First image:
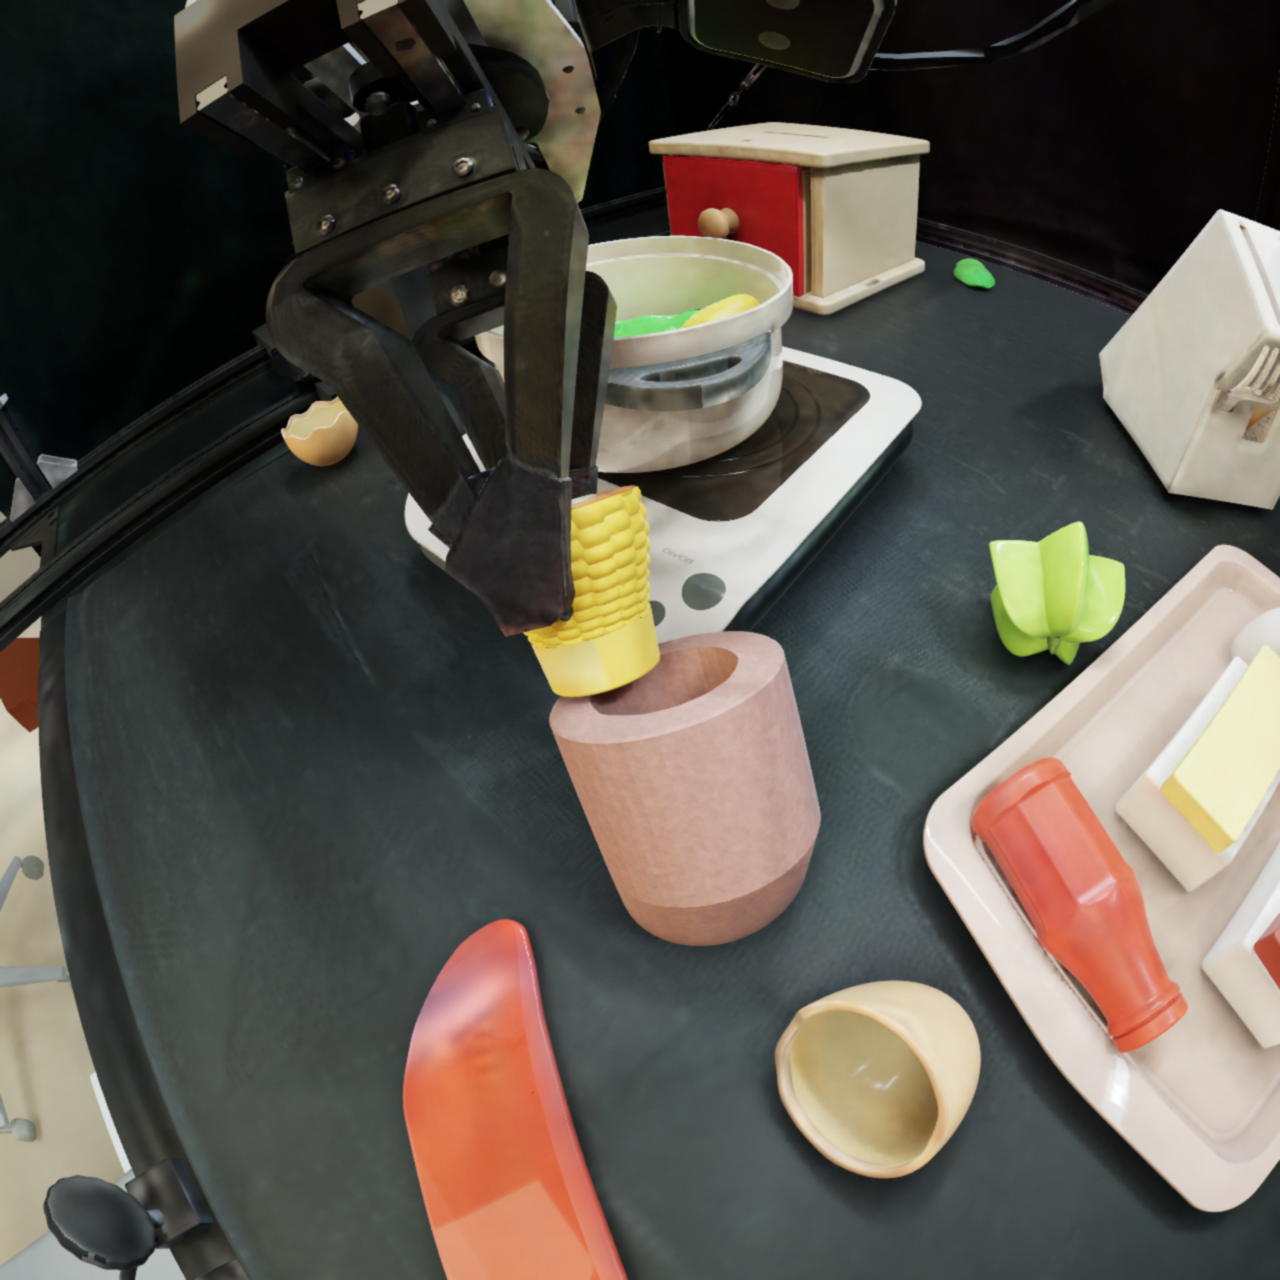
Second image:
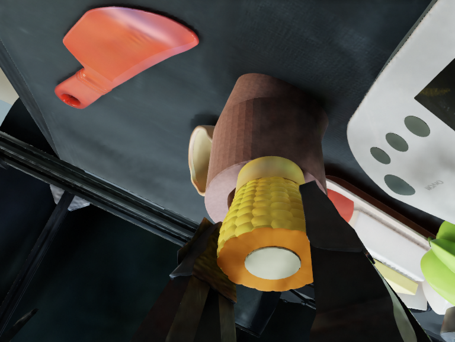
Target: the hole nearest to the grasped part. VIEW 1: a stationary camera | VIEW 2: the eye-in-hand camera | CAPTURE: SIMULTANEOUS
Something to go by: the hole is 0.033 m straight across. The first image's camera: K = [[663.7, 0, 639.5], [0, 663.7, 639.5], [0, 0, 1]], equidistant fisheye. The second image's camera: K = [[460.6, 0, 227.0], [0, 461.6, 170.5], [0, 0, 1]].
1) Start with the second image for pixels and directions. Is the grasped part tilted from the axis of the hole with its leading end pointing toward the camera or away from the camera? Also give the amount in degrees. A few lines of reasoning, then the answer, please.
Leading end at [270, 179]
30 mm back along its center line: [272, 240]
If it were straight, that would be at [270, 240]
The difference has a component of 0.4 px away from the camera
At about 1.75 px/mm, that's 0.4 / 1.75 = 0.2 mm
Its back end leans asin(0.2 / 30) = 0° that way
Answer: 0°
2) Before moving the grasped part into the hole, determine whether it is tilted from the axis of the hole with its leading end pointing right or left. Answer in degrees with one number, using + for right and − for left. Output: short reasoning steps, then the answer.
Leading end at [270, 179]
30 mm back along its center line: [272, 240]
If it were straight, that would be at [270, 240]
The difference has a component of 1.5 px right
At about 2.88 px/mm, that's 1.5 / 2.88 = 0.5 mm
Its back end leans asin(0.5 / 30) = 1° that way, so its leading end points left
Answer: -1
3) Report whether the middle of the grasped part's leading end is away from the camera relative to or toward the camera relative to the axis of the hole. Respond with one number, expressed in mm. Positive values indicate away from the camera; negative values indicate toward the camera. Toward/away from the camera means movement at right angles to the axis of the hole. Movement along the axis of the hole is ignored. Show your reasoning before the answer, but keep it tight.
The second image: leading end at [270, 179], hole at [265, 205]
The first image: leading end at [606, 673], hole at [663, 678]
Let g be the gap along the axis, d the offset away from the second image's camera, and s the offset to the right in the second image
s ≈ 2.0 mm
In the second image it looks -10.2 mm out along the axis: 0.75 g + 0.66 d = -10.2
In the first image it looks 5.1 mm out along the axis: 0.94 g - 0.21 d + 0.27 s = 5.1
Solving: g = 1.1 mm, d = -16.7 mm
Answer: -16.7
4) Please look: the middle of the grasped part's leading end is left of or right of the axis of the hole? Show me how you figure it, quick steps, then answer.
Leading end at [270, 179], hole at [265, 205]
Gap along the axis ≈ 1.2 mm
Pushed straight in, it lands at [270, 177]
Its miss has a component of 4.8 px right
Scale that way ≈ 2.45 px/mm
Offset = 4.8 / 2.45 = 2.0 mm
Answer: Right
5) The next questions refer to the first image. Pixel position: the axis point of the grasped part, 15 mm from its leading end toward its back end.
[586, 612]
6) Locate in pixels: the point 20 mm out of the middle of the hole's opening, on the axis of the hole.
[636, 590]
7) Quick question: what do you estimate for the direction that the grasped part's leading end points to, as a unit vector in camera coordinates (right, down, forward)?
[0.28, 0.92, 0.27]
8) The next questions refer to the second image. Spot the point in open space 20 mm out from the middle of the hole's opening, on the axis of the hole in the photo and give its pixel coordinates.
[265, 243]
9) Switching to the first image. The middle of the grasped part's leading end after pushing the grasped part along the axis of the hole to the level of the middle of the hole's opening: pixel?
[608, 678]
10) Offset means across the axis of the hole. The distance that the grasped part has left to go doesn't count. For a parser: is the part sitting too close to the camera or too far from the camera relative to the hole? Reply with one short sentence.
It is too far from the camera.
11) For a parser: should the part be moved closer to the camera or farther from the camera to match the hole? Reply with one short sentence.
It should be moved closer to the camera.
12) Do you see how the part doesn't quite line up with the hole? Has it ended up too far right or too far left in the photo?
It's ended up too far left.
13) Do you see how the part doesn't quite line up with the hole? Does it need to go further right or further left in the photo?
It needs to go further right.
